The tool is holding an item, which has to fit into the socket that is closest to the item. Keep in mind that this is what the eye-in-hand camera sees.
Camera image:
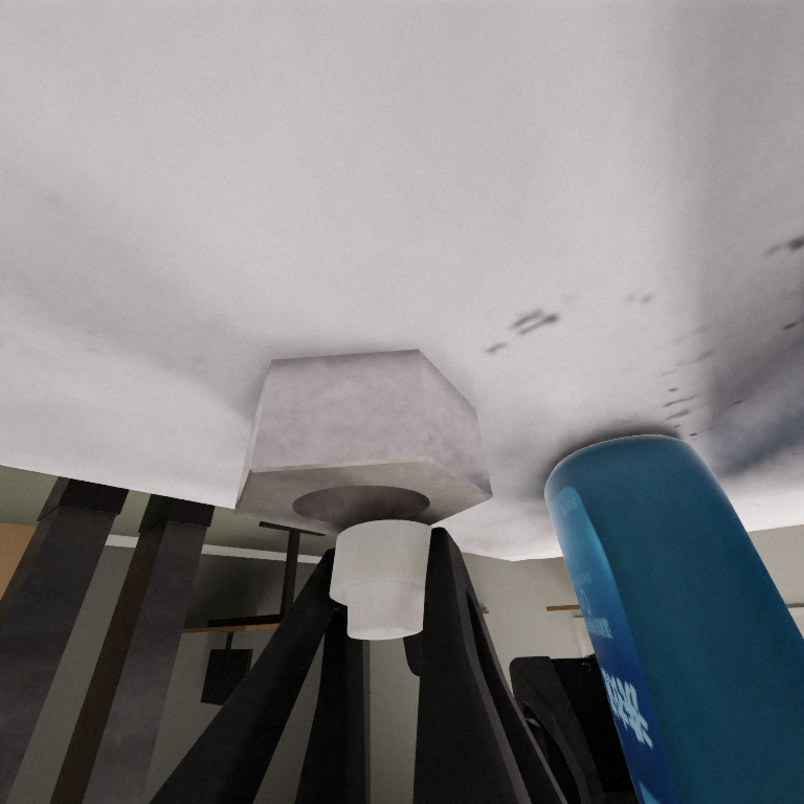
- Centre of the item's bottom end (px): [391, 542]
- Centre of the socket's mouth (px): [362, 507]
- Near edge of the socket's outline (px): [359, 485]
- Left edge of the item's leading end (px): [336, 542]
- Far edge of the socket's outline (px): [365, 523]
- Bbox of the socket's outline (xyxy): [292, 485, 429, 523]
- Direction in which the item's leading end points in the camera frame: [-0.02, -0.73, 0.68]
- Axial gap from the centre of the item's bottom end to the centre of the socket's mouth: 5 mm
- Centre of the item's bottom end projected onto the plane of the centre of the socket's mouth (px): [390, 526]
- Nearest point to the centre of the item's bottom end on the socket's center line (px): [362, 527]
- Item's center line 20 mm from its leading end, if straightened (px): [393, 623]

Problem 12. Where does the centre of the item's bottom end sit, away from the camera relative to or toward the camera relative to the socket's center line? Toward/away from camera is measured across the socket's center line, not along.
Away

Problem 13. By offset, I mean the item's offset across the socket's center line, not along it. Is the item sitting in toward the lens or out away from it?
out

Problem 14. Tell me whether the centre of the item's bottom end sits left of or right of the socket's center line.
Right

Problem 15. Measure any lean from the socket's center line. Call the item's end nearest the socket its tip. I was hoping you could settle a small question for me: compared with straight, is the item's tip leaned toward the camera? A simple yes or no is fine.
No
